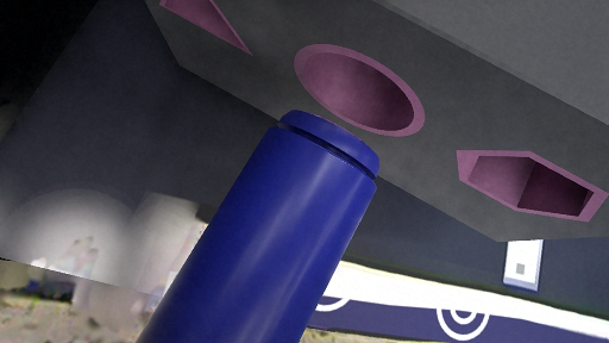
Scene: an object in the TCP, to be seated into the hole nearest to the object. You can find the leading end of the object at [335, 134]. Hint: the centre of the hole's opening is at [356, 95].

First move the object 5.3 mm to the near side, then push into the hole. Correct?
Not yet. That move goes the wrong way. Tilt the object's rear end 8° to the near side, pivoting on its leading end. Move the object 5.3 mm to the far side. Then slide it straight in.
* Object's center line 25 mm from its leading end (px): [288, 217]
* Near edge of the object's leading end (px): [341, 124]
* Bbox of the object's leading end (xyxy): [290, 106, 382, 161]
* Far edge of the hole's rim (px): [344, 116]
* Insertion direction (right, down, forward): [0.49, -0.85, 0.22]
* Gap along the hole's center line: 15.4 mm
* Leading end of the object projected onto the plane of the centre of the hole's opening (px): [361, 88]
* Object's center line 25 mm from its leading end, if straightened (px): [288, 217]
